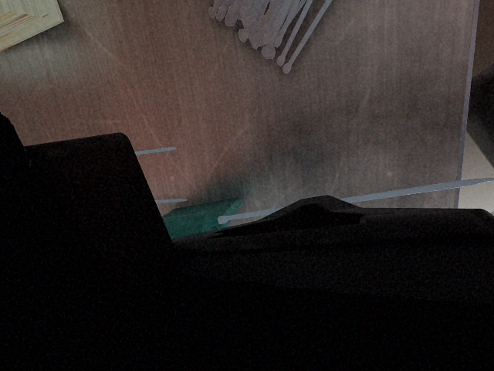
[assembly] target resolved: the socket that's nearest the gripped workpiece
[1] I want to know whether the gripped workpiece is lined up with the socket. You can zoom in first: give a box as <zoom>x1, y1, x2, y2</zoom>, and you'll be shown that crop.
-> <zoom>170, 160, 270, 260</zoom>
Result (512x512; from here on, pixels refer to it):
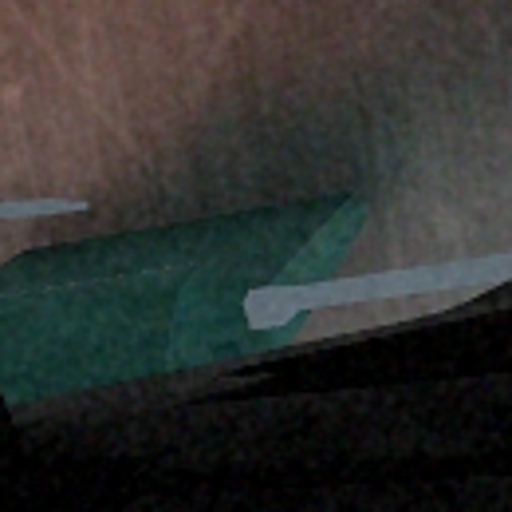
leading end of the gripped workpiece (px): (246, 310)
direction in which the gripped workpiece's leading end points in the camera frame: [-0.90, 0.18, 0.40]
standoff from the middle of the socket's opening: 3.2 mm
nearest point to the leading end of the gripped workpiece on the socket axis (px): (255, 380)
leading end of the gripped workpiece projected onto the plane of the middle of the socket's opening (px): (219, 314)
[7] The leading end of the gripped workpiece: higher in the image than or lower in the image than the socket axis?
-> higher
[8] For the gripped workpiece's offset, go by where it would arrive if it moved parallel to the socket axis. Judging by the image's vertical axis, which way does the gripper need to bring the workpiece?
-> Down
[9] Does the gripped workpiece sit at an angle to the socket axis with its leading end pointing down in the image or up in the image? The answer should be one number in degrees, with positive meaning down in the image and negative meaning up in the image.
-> 0
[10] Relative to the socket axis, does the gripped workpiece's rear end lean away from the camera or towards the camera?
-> towards
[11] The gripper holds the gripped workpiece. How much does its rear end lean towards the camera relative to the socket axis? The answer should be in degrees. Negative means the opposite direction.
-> +6
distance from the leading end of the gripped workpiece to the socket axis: 7.5 mm
